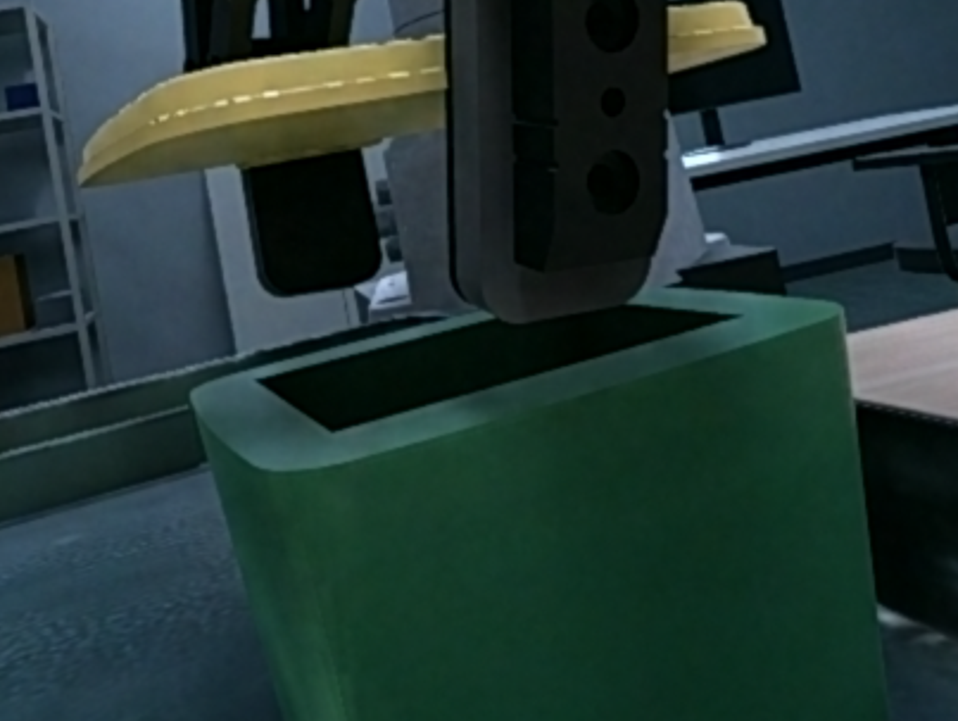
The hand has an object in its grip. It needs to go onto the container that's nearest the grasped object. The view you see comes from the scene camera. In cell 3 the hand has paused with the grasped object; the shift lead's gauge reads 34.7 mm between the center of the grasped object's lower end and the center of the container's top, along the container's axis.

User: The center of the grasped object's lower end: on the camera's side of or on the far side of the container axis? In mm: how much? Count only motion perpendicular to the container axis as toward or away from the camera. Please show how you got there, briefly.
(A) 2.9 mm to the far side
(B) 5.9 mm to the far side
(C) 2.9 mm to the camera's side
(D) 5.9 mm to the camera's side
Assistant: Lower end at [397, 129], container at [483, 351]
Gap along the axis ≈ 34.7 mm
Pushed straight on, it lands at [443, 362]
Its miss has a component of 4.0 px towards the camera
Scale that way ≈ 1.38 px/mm
Offset = 4.0 / 1.38 = 2.9 mm
=> C
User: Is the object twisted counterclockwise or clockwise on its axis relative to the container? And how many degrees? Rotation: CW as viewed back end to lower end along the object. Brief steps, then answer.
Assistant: Across its lower end, its midline runs from [95, 181] to [626, 90]
Matched to the container, that would run from [91, 184] to [649, 84]
So it's rolled about 8° counterclockwise
=> Counterclockwise, 8°
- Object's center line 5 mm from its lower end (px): [391, 96]
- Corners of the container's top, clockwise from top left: [177, 385], [602, 280], [896, 305], [246, 492]
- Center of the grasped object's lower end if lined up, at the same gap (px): [438, 122]
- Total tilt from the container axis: 0°
